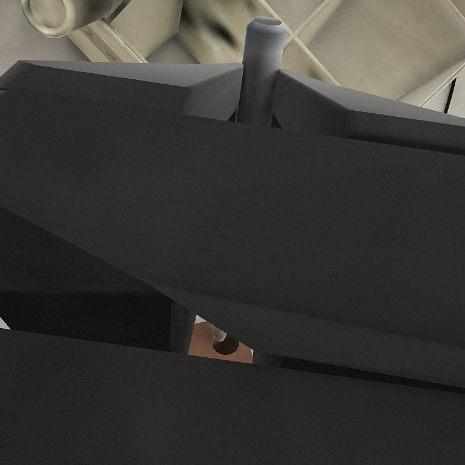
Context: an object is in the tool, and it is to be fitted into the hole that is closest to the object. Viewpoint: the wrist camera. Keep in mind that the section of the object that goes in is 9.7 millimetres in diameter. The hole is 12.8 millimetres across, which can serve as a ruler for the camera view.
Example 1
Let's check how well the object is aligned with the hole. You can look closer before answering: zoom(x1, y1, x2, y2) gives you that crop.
zoom(160, 290, 260, 390)
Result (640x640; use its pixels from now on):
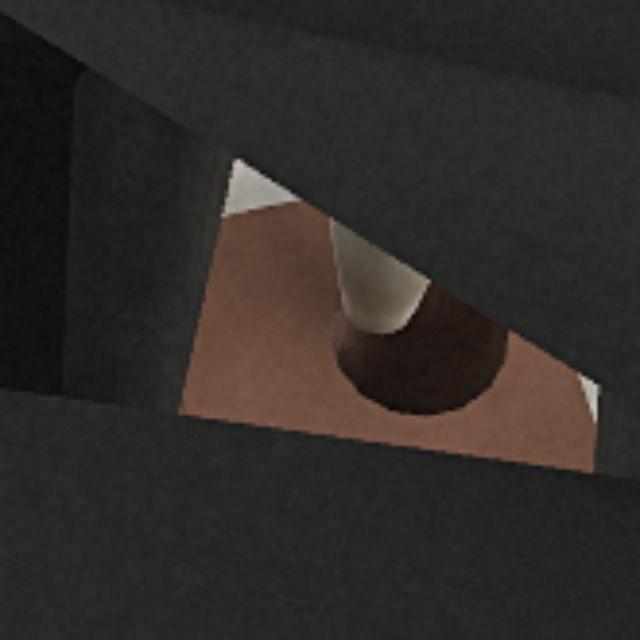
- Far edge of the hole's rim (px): [432, 253]
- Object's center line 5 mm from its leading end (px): [384, 263]
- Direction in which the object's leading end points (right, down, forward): [-0.11, 0.73, 0.67]
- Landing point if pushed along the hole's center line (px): [375, 324]

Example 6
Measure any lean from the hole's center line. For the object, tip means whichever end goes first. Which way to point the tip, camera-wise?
Away from the camera.

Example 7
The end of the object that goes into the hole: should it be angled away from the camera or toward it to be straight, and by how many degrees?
Away from the camera, 5°

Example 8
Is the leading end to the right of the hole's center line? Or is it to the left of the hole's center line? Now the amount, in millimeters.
Left, 3.3 mm

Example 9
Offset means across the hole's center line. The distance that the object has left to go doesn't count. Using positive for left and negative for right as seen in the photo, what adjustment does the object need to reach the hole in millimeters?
-3.3 mm

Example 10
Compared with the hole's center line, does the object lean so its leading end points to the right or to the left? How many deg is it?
0 deg
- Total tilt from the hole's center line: 5 deg
